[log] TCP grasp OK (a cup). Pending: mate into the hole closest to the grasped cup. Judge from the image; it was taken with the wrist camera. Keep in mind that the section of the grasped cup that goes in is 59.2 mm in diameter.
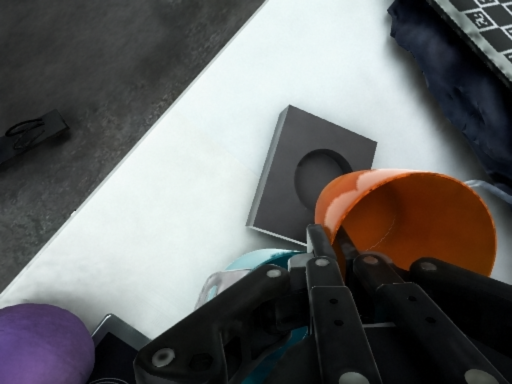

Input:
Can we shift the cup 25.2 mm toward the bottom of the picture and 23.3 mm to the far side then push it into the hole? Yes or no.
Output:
No. That move goes the wrong way. Swing the cup's rear end 16 deg toward the top of the picture and 15 deg to the far side, pivoting on its leading end. Shift the cup 25.2 mm toward the top of the picture and 23.3 mm to the far side. Then slide it straight in.
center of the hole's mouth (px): [325, 181]
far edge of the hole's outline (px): [354, 177]
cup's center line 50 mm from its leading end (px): [385, 236]
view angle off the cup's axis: 25 deg
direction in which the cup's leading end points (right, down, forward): [-0.07, -0.22, 0.97]
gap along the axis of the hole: 71.6 mm
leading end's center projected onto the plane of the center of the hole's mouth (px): [307, 214]
